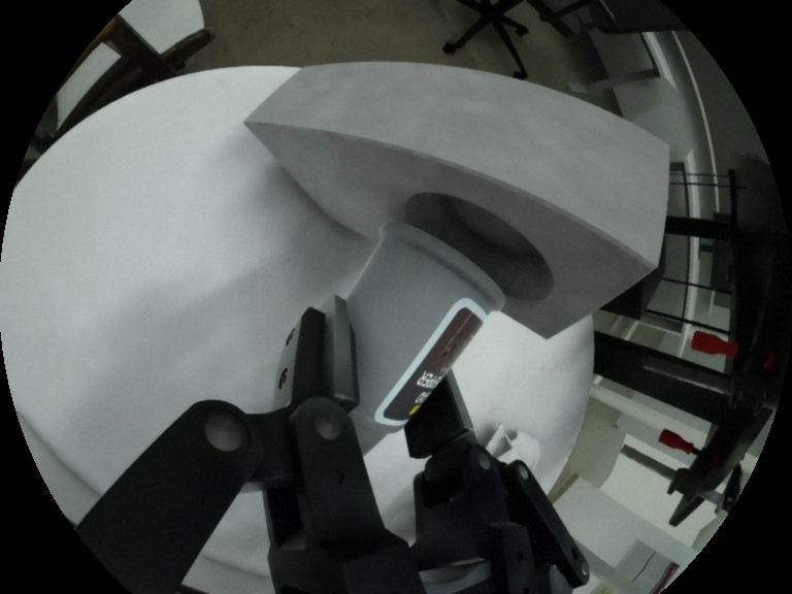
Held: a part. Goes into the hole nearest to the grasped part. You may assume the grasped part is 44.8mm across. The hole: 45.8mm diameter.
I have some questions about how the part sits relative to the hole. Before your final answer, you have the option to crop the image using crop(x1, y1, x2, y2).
crop(220, 90, 580, 450)
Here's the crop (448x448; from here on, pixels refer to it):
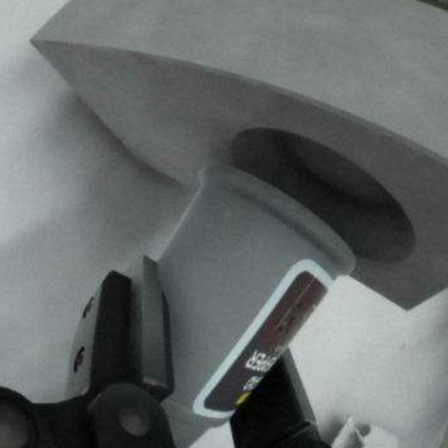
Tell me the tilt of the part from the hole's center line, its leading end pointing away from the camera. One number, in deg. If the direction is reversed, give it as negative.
-6
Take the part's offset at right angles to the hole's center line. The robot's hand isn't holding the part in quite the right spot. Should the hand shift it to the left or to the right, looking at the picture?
It should shift it to the right.
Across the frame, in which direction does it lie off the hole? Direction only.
left
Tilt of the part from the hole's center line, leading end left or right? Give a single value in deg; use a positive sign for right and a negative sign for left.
1
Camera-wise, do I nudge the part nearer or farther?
nearer
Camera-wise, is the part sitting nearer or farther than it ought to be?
farther
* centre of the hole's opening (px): (318, 203)
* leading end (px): (280, 214)
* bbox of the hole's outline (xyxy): [230, 127, 415, 262]
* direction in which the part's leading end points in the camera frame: [0.57, -0.82, -0.02]
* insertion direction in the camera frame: [0.56, -0.82, 0.09]
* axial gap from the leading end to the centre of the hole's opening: 3.2 mm
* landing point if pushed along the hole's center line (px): (287, 204)
